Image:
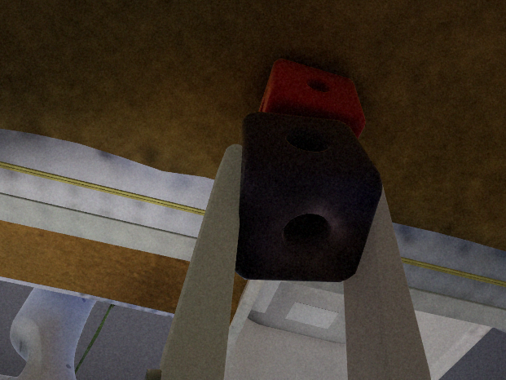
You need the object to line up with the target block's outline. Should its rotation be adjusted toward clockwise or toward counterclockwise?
It should be adjusted toward clockwise.
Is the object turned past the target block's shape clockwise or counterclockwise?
counterclockwise
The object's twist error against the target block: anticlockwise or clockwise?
The twist error is anticlockwise.
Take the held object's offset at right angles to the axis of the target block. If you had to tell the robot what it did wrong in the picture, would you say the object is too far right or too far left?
I'd say it's too far left.
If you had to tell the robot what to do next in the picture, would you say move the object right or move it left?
I'd say move it right.
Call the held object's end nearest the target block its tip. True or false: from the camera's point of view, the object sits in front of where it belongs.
False
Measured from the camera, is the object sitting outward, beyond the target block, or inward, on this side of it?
Outward
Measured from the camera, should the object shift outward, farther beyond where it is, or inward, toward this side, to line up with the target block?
Inward
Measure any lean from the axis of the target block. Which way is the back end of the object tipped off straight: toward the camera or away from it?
The back end is tipped toward the camera.
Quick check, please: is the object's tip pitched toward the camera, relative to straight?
No
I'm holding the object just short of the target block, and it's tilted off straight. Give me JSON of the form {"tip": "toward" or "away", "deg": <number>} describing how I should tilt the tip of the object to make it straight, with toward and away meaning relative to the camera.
{"tip": "toward", "deg": 6}
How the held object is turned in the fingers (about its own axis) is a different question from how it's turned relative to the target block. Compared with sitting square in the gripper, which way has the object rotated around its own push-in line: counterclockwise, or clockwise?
It has rotated counterclockwise, by 5 degrees.
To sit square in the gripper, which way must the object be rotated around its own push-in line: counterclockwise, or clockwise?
It must be rotated clockwise, by 5 degrees.
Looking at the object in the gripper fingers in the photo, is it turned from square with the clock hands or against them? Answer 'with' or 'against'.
against
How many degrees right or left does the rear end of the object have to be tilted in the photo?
10° left.
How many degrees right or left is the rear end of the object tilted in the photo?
10° right.
